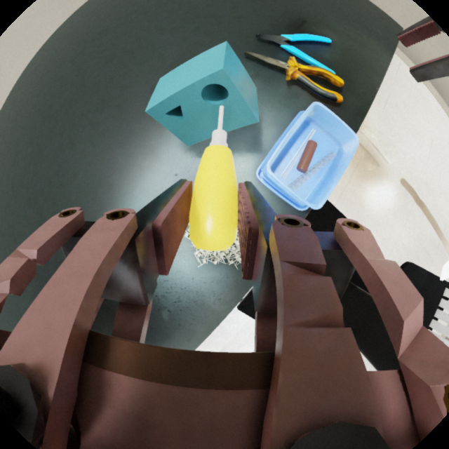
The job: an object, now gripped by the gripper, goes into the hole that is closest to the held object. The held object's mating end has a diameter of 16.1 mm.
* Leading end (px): (221, 106)
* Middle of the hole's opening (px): (214, 94)
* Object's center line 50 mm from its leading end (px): (216, 169)
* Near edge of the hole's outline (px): (216, 83)
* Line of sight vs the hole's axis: 37.0°
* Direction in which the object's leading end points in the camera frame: [0.05, -0.98, 0.19]
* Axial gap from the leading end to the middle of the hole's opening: 18 mm
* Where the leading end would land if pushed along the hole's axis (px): (223, 92)
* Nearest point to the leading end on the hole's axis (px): (212, 108)
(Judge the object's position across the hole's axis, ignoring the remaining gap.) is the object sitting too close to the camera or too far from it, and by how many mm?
too close to the camera, 3 mm
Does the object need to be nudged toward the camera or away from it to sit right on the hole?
Away from it
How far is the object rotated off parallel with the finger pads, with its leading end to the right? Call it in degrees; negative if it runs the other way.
0.4
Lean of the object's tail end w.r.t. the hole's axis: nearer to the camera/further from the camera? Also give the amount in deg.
Further, 5.5°
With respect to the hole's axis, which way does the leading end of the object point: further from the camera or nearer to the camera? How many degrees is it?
Nearer, 5.5°
